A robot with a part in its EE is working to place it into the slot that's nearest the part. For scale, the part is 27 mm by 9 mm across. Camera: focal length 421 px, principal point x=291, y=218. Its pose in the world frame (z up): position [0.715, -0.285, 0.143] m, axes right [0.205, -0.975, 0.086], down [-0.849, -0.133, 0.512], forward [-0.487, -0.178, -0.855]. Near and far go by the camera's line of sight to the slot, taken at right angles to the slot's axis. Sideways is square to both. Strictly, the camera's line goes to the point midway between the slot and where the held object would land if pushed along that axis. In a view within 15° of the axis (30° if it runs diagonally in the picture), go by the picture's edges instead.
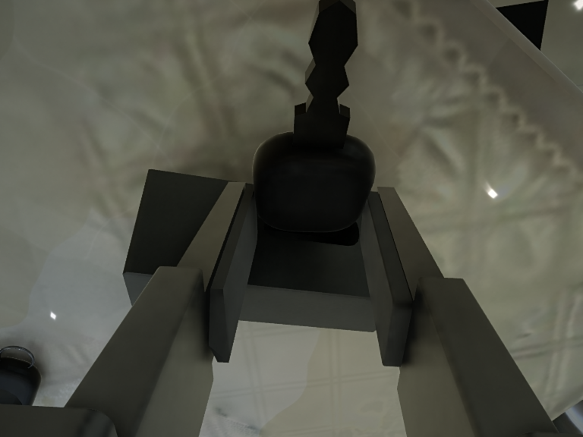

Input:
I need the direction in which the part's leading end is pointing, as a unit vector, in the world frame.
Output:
[-0.82, -0.18, -0.54]

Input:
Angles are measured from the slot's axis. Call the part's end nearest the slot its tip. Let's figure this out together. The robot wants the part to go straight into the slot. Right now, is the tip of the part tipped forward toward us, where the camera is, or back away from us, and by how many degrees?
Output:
Back away from us, 9 degrees.

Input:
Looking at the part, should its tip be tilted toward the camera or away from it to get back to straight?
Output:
toward

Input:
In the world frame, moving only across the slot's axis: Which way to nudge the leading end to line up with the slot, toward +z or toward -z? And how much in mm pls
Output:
0 mm

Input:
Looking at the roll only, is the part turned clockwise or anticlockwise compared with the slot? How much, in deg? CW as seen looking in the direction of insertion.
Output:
1° anticlockwise

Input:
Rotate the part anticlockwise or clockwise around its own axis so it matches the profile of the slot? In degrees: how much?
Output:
1° clockwise

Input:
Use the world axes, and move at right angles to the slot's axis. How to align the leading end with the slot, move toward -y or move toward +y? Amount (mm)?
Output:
2 mm -y

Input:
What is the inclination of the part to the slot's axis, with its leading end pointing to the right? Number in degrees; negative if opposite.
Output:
8

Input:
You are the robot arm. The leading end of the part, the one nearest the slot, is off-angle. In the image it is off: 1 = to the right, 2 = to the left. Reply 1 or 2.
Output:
1

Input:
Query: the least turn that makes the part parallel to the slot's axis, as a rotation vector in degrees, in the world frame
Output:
[5, 5, -9]

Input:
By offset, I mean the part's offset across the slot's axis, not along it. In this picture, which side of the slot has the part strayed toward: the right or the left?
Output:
It has strayed toward the left.

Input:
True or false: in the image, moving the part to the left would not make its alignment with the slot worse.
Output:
False

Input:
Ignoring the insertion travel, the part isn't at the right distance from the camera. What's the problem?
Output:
It's too close to the camera.

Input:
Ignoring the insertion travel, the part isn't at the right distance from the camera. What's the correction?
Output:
Move it farther from the camera.

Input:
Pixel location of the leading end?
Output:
x=306, y=221

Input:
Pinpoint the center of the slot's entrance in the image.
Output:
x=312, y=226

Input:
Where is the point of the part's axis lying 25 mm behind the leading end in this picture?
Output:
x=313, y=172

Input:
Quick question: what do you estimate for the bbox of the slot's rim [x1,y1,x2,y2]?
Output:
[263, 206, 359, 246]

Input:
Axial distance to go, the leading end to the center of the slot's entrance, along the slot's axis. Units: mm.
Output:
2 mm

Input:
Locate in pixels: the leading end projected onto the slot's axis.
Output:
x=314, y=221

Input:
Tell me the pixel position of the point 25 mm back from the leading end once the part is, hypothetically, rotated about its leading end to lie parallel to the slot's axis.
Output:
x=334, y=166

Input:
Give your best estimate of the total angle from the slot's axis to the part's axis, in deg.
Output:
12

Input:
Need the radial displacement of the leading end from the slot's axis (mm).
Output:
2
